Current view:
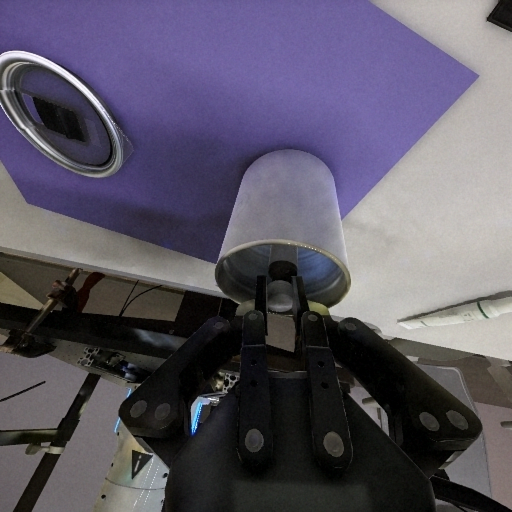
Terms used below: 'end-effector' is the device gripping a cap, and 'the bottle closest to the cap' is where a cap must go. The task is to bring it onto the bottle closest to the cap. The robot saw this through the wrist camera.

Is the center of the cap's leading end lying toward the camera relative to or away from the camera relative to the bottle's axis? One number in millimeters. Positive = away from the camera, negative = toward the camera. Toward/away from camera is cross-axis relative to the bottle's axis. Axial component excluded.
1
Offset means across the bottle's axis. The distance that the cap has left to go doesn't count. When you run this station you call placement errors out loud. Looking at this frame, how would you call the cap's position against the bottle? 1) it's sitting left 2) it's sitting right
1
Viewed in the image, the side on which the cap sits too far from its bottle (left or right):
Left
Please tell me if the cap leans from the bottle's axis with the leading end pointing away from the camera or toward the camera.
away
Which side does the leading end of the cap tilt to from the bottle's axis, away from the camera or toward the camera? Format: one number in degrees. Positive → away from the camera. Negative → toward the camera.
11
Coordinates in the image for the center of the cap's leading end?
(279, 289)
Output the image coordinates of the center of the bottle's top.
(281, 284)
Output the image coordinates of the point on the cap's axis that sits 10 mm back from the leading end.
(280, 299)
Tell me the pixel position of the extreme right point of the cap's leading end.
(293, 289)
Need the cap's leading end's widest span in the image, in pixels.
28 px
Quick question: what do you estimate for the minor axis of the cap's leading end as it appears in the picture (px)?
18 px
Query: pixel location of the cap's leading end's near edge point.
(279, 279)
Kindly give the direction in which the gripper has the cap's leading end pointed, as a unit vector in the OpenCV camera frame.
[0.04, -0.64, 0.77]
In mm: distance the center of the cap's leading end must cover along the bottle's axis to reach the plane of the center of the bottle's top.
5 mm
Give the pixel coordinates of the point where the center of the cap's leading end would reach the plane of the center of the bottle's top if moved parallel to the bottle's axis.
(279, 284)
